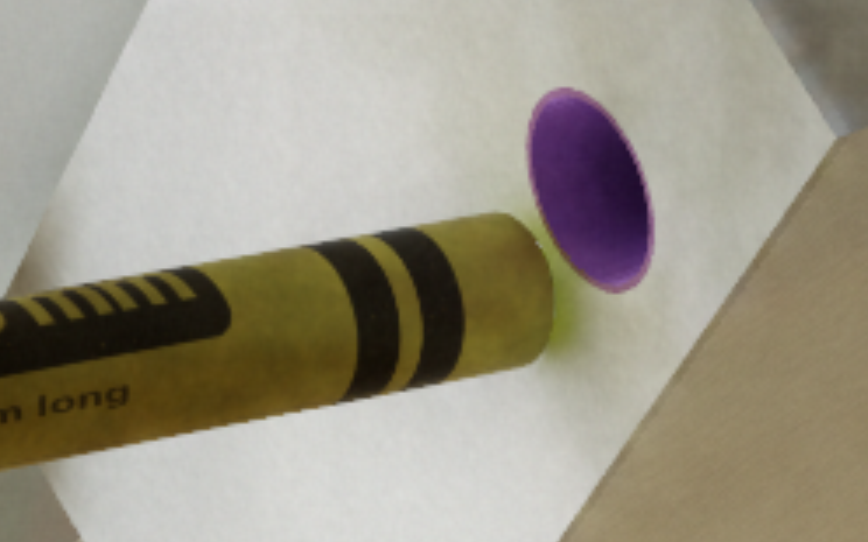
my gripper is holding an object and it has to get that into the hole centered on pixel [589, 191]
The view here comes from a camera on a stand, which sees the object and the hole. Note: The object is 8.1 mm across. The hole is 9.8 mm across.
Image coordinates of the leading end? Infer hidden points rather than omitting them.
(511, 289)
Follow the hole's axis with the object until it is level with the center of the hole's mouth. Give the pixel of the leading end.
(524, 284)
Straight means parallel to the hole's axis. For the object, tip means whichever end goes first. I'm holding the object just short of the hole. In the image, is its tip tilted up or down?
Down
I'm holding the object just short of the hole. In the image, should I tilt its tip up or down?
Up
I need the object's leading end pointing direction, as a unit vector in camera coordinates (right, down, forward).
[0.75, -0.23, 0.61]
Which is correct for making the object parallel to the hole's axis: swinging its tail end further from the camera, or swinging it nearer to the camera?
Further
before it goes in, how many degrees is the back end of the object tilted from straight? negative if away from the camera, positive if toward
+6°
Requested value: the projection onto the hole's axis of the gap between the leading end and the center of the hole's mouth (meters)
0.0009 m
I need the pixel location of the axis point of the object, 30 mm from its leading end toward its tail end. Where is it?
(19, 381)
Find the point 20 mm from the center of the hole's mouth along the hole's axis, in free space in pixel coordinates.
(259, 311)
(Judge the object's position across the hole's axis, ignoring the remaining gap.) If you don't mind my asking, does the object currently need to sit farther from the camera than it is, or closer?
closer
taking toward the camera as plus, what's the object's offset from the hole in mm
-9.1 mm
